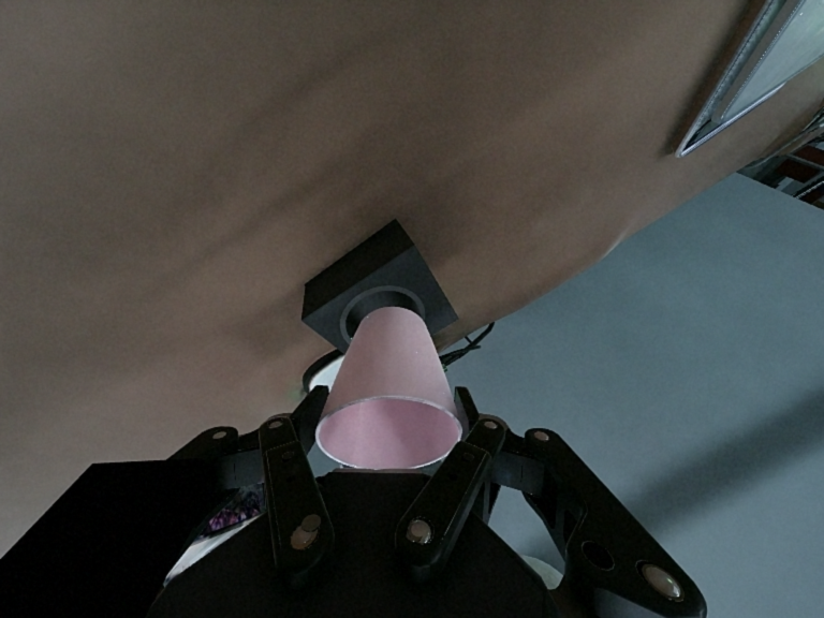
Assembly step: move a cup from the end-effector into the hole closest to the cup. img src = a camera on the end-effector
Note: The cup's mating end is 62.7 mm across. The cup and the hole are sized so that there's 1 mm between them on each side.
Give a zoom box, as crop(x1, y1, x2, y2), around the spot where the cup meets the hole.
crop(270, 230, 540, 500)
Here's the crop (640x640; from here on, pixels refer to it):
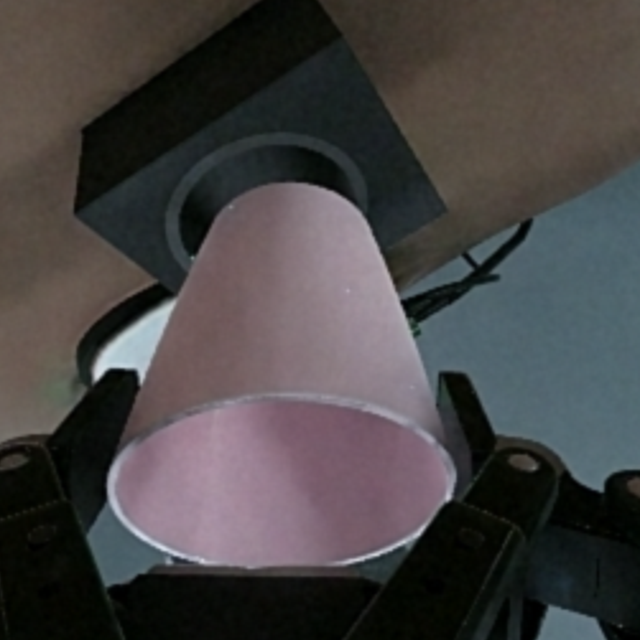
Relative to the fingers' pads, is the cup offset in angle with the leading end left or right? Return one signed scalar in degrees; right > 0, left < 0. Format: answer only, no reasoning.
-2
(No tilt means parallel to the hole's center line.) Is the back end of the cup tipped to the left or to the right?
left
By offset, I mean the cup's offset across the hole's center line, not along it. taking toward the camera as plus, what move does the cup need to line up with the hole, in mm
-3.0 mm
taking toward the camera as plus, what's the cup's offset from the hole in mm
+3.0 mm
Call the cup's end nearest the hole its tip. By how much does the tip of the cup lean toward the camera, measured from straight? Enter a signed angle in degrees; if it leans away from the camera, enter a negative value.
-3°
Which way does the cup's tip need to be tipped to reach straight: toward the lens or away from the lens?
Toward the lens, by 3°.
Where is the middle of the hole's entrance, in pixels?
[270, 220]
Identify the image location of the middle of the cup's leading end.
[291, 244]
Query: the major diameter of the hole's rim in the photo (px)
180
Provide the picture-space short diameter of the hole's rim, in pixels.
136
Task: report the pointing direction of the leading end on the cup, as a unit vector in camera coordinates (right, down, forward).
[-0.05, -0.59, 0.81]
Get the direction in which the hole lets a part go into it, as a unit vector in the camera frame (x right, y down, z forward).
[-0.27, -0.58, 0.77]
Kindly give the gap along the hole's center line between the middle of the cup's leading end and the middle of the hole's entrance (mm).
18.2
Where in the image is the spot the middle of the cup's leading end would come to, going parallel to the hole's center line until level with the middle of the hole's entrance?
[280, 211]
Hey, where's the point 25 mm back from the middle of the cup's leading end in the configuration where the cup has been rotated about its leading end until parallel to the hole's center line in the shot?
[308, 298]
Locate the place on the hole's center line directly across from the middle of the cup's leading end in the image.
[280, 254]
